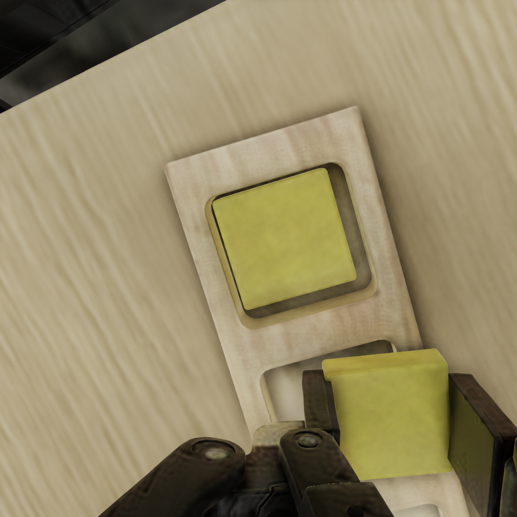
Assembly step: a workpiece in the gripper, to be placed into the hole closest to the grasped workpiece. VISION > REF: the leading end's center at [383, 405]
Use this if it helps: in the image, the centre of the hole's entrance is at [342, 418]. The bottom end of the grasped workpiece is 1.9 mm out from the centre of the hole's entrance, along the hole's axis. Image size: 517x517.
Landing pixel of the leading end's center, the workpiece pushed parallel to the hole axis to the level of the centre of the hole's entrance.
[382, 403]
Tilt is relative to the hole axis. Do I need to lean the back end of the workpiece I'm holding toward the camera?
Yes.
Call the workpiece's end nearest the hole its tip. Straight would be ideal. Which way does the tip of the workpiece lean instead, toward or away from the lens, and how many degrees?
Toward the lens, 4.2°
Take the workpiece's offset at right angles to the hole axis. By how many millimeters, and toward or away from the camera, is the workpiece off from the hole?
1.4 mm toward the camera.
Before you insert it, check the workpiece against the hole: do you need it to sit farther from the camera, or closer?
Farther
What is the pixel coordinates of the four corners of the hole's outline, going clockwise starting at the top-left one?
[256, 372], [393, 335], [428, 463], [294, 496]
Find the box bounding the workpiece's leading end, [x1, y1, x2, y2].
[321, 346, 442, 462]
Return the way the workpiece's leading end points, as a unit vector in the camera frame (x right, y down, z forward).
[0.02, -0.22, 0.98]
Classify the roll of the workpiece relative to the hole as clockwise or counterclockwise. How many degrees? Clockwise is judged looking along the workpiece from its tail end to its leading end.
clockwise, 10.1°
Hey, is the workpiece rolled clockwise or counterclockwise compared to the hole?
clockwise
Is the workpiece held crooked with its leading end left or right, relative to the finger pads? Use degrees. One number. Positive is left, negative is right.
+0.1
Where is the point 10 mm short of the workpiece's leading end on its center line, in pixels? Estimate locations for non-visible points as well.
[389, 423]
